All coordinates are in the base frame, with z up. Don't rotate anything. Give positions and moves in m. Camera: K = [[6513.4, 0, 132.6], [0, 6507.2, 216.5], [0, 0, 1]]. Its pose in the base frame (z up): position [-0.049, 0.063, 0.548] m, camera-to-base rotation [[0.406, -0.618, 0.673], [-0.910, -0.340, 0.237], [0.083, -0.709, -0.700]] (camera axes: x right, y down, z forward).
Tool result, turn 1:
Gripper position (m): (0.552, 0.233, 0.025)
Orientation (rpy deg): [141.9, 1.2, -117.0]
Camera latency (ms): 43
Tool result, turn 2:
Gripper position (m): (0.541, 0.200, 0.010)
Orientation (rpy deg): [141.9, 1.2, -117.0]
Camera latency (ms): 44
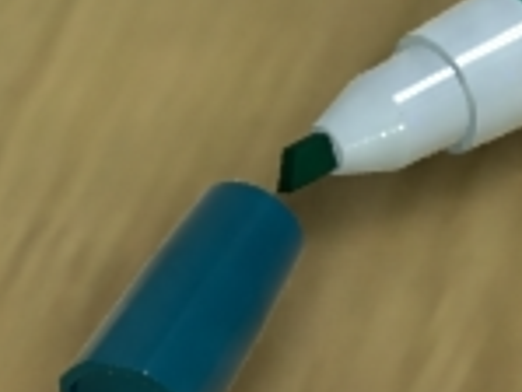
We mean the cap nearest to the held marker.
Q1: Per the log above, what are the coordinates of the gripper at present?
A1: (0.541, 0.200, 0.010)
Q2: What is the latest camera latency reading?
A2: 44 ms
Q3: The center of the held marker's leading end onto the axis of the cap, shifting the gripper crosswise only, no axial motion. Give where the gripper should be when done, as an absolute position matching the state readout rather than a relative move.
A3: (0.541, 0.200, 0.009)
